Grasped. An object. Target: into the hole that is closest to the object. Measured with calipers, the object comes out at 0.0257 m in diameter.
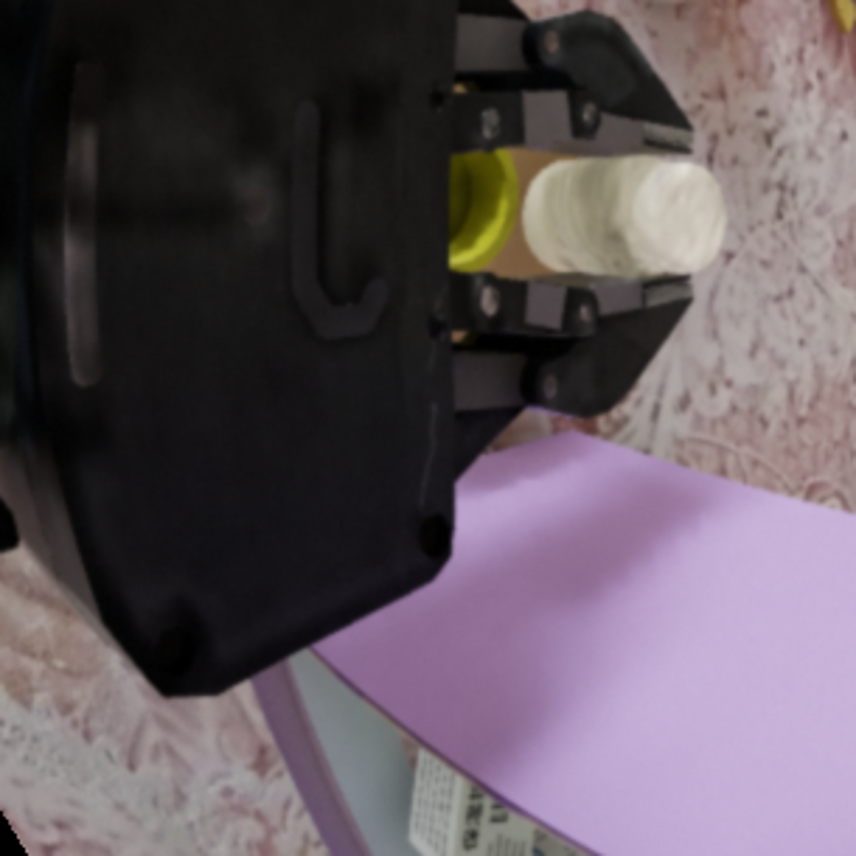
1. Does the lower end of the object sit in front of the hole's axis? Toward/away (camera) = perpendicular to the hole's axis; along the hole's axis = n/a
no
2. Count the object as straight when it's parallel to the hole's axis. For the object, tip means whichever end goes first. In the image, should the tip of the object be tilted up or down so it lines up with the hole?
up
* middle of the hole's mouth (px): (456, 198)
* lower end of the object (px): (564, 216)
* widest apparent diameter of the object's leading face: 111 px
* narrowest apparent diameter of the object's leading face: 86 px
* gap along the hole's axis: 13.2 mm
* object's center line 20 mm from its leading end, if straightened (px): (617, 223)
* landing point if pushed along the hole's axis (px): (534, 212)
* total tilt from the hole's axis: 4°
